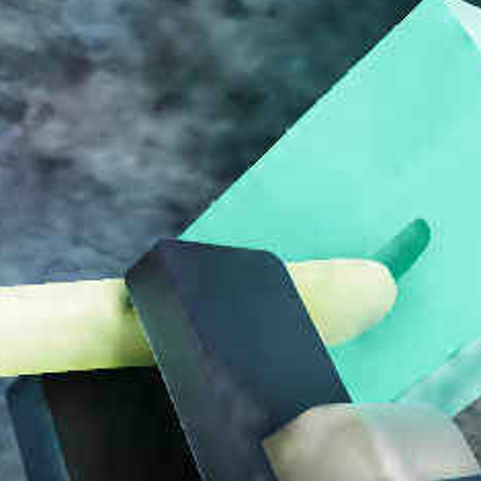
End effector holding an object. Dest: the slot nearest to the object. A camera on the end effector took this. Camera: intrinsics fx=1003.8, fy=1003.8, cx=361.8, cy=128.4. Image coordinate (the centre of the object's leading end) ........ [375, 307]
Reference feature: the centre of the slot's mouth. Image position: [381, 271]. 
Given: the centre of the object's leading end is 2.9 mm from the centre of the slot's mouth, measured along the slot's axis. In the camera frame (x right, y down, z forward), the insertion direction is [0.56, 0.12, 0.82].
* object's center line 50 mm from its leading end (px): [133, 331]
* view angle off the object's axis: 36°
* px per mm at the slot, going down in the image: 6.1
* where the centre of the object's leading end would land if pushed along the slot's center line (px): [385, 307]
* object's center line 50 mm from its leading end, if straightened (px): [149, 318]
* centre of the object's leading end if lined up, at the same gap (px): [371, 271]
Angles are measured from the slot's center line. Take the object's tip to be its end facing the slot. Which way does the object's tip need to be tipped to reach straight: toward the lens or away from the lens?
Away from the lens, by 3°.
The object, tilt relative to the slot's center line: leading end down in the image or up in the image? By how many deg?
up, 2°
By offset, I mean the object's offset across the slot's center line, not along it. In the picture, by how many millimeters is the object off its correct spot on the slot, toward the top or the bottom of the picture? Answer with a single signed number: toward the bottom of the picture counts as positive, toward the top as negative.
+5.9 mm
